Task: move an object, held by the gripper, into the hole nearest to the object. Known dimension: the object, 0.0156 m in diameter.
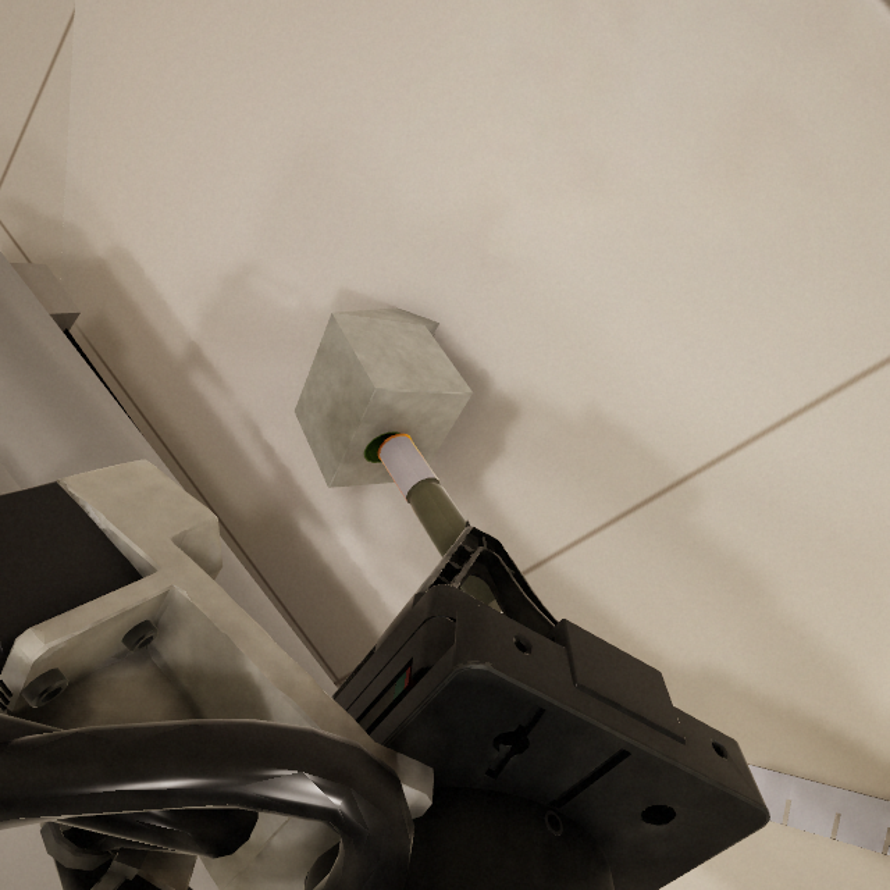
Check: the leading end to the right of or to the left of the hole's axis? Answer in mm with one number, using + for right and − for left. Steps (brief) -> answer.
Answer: Leading end at (395, 448), hole at (384, 447)
Gap along the axis ≈ 1.7 mm
Pushed straight in, it lands at (393, 445)
Its miss has a component of 8.8 px right
Scale that way ≈ 2.42 px/mm
Offset = 8.8 / 2.42 = 3.6 mm
Answer: 3.6

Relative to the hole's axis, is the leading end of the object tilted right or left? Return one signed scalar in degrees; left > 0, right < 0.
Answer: 3

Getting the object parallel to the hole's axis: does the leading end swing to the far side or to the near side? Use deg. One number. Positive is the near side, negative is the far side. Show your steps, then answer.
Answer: If it were straight, the object would be seen about 55° from end-on
It's seen about 51° from end-on
Its back end leans 55 - 51 = 4° to the near side, so its leading end points to the far side
Answer: 4

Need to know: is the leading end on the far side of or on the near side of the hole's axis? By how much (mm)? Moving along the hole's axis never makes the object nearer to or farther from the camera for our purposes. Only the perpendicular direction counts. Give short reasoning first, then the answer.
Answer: Leading end at (395, 448), hole at (384, 447)
Gap along the axis ≈ 1.7 mm
Pushed straight in, it lands at (393, 445)
Its miss has a component of 1.9 px to the far side
Scale that way ≈ 1.39 px/mm
Offset = 1.9 / 1.39 = 1.4 mm
Answer: Far side, 1.4 mm
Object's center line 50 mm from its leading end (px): (453, 538)
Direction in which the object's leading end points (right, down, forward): [-0.48, -0.65, 0.59]
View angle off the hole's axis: 55°
